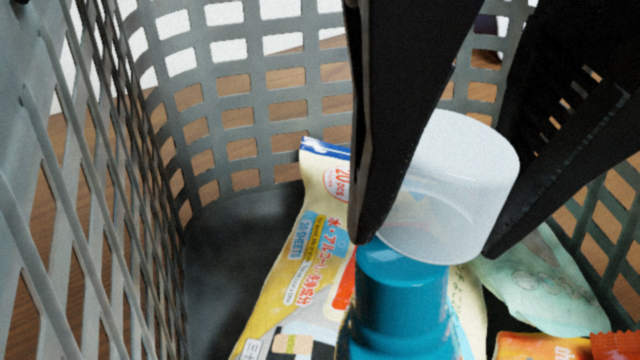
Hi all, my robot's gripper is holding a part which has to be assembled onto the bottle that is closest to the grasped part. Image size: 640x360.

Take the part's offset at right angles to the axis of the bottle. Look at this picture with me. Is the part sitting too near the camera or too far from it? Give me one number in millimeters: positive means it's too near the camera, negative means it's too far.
-1.0 mm
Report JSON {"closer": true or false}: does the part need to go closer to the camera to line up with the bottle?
{"closer": true}
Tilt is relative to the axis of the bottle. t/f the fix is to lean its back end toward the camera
true
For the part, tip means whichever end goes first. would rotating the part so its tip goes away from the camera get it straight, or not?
yes
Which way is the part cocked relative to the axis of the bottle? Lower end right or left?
left
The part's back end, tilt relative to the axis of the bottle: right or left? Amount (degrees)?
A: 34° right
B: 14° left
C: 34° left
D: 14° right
D
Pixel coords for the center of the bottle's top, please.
(402, 251)
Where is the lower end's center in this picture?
(423, 224)
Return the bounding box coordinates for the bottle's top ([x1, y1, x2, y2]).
[356, 223, 450, 283]
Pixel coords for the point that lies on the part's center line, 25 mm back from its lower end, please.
(453, 146)
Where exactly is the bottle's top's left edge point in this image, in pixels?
(355, 248)
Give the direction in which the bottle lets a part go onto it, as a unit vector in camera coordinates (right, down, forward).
[0.03, 0.82, 0.57]
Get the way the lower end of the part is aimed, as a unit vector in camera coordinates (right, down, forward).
[-0.22, 0.80, 0.55]
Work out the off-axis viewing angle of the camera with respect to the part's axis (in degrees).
56°
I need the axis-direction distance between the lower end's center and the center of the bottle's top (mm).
9.2 mm
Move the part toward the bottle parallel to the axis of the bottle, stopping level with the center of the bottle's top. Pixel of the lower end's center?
(421, 250)
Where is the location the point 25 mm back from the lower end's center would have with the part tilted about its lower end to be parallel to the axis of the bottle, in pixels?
(429, 144)
